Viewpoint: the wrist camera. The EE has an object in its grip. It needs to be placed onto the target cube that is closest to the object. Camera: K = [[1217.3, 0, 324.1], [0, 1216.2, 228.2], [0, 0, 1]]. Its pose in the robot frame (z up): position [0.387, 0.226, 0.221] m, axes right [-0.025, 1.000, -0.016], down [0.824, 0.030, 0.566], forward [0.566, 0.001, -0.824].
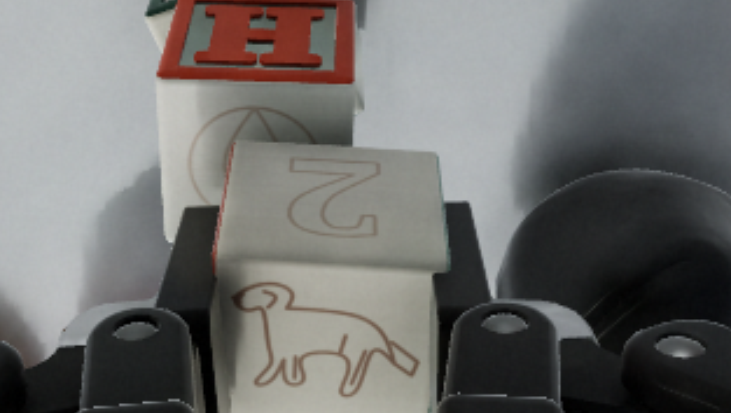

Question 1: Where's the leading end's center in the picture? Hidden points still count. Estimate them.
(330, 225)
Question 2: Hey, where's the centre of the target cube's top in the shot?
(255, 167)
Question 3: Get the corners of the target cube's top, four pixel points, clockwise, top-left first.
(153, 74), (356, 80), (348, 252), (163, 246)
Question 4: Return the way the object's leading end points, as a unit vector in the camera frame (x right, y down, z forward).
[0.02, -0.54, 0.84]
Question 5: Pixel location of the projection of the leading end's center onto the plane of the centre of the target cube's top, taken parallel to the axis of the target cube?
(330, 212)
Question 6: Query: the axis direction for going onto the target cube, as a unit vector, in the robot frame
[0.00, 0.00, -1.00]
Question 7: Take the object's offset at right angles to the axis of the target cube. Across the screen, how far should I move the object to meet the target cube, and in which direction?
12 mm to the left
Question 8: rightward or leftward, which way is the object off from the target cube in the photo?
rightward
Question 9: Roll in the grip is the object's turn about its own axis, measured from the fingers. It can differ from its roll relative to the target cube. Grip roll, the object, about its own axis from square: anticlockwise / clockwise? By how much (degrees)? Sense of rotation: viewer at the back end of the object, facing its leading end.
5 degrees clockwise
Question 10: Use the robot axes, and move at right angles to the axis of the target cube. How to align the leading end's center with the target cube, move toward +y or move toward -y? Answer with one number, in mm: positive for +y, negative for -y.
-12
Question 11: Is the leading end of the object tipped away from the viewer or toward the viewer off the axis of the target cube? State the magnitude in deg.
1 degree away
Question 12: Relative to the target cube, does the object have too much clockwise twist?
Yes.
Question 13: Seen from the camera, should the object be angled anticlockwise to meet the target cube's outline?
Yes
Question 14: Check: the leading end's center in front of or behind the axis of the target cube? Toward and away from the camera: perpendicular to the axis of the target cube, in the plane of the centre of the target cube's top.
Behind
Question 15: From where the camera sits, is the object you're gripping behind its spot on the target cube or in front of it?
Behind
